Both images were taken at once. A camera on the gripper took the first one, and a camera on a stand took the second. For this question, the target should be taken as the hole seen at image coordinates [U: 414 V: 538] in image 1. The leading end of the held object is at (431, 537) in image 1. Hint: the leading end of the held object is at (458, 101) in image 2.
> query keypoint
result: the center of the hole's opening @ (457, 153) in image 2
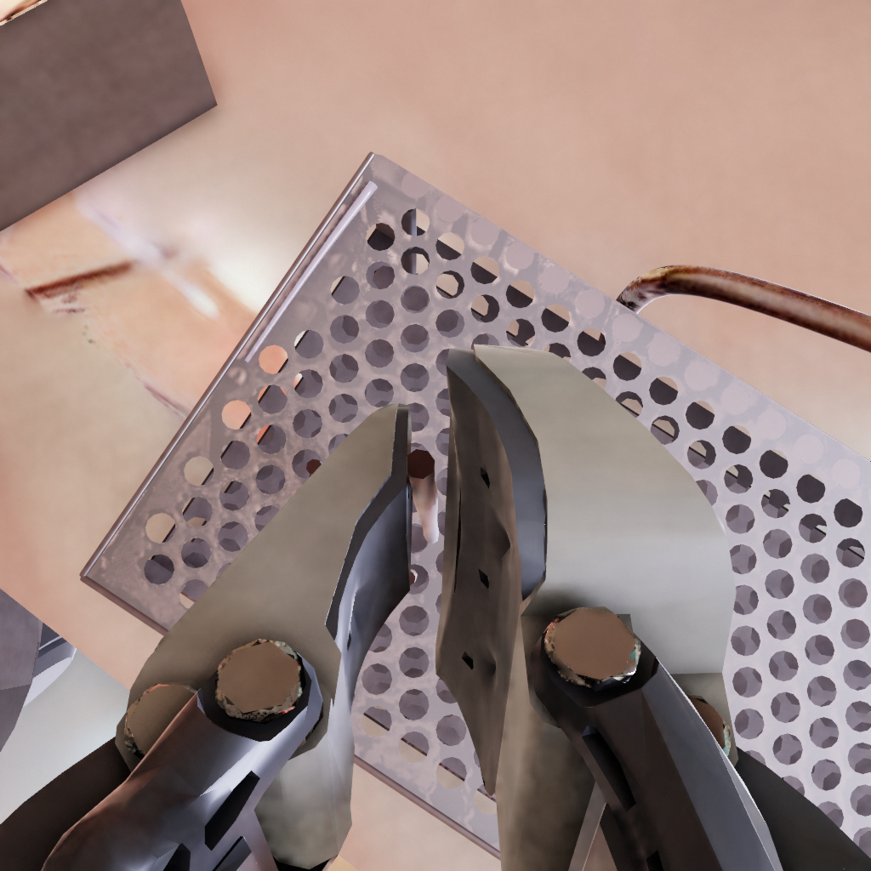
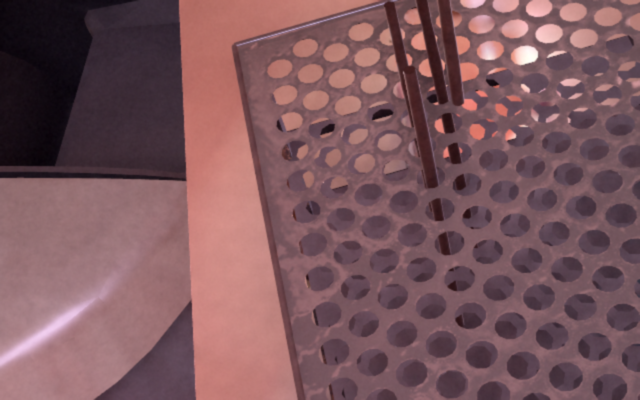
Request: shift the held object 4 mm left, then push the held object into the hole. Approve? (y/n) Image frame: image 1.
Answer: No. Tilt the held object's rear end 4° down in the image, pivoting on its leading end. Then make that move, and slide it straight in.
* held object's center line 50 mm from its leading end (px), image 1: (428, 517)
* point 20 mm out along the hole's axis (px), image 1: (414, 538)
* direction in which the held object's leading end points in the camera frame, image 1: [0.01, 0.18, 0.98]
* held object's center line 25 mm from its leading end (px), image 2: (448, 29)
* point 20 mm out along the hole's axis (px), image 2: (448, 105)
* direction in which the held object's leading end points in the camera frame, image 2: [0.18, 0.66, 0.72]
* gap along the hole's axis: 24 mm
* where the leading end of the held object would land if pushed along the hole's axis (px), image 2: (469, 159)
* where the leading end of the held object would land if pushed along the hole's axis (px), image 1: (430, 537)

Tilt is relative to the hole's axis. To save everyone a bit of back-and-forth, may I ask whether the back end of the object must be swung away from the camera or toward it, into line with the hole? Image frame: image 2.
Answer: Toward
